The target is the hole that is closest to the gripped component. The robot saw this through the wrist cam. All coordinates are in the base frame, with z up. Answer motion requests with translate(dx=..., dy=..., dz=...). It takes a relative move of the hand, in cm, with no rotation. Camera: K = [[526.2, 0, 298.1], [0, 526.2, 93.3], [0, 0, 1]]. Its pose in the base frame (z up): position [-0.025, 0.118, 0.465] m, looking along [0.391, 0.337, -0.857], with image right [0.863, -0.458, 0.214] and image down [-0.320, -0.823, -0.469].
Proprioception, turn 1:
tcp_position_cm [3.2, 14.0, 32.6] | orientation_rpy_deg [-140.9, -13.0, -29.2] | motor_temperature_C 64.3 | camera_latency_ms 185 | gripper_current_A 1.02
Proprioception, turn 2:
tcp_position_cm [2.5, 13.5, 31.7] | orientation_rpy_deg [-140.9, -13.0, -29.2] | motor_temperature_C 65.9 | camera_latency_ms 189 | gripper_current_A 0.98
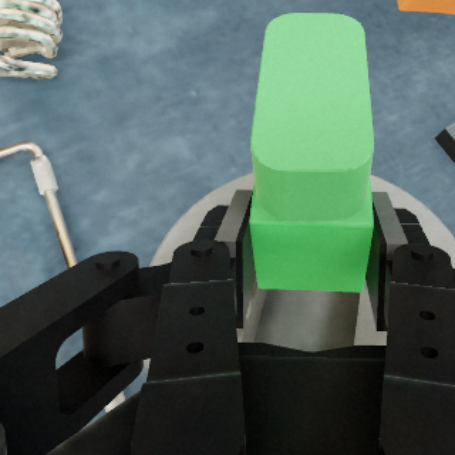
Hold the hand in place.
translate(dx=0.0, dy=0.0, dz=0.0)
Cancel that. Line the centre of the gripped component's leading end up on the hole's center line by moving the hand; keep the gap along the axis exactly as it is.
translate(dx=-0.7, dy=-1.0, dz=0.5)
